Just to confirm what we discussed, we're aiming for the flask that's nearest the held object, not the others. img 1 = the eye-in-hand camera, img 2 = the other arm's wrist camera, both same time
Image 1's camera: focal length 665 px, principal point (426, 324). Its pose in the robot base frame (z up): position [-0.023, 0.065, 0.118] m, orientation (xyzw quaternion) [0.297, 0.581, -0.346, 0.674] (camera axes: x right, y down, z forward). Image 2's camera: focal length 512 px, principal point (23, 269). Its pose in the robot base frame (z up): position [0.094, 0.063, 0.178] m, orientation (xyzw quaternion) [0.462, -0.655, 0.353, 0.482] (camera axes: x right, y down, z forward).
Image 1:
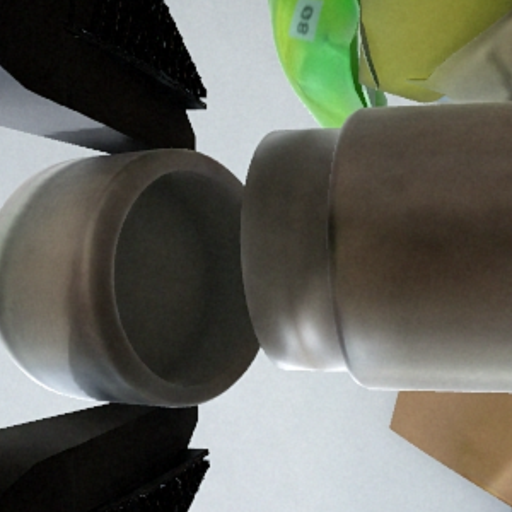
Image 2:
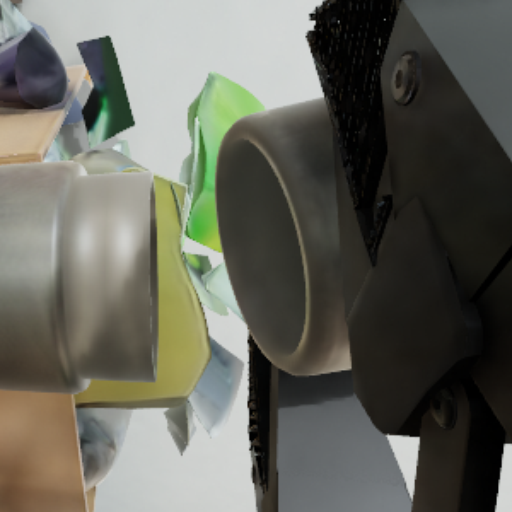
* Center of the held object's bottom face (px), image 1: (202, 279)
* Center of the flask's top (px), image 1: (287, 252)
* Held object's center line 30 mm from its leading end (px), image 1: (110, 279)
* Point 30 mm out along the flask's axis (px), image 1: (166, 254)
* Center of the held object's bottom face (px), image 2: (254, 248)
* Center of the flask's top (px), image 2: (154, 278)
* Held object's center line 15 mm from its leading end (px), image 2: (319, 235)
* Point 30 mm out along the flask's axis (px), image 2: (283, 277)
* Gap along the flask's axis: 23.3 mm
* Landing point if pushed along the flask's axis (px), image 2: (153, 250)
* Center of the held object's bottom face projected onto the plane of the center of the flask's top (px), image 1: (294, 278)

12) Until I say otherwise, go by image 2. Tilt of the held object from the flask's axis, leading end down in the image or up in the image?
Down

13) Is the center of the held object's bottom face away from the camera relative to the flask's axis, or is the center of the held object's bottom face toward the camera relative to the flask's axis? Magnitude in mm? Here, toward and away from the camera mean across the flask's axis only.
Toward, 1.9 mm

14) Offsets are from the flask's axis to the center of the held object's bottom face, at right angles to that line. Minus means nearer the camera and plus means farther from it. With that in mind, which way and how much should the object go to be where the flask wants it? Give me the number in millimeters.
+1.9 mm

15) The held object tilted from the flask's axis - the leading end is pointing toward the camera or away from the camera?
Toward

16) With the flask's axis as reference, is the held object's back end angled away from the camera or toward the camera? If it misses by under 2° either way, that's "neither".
Away
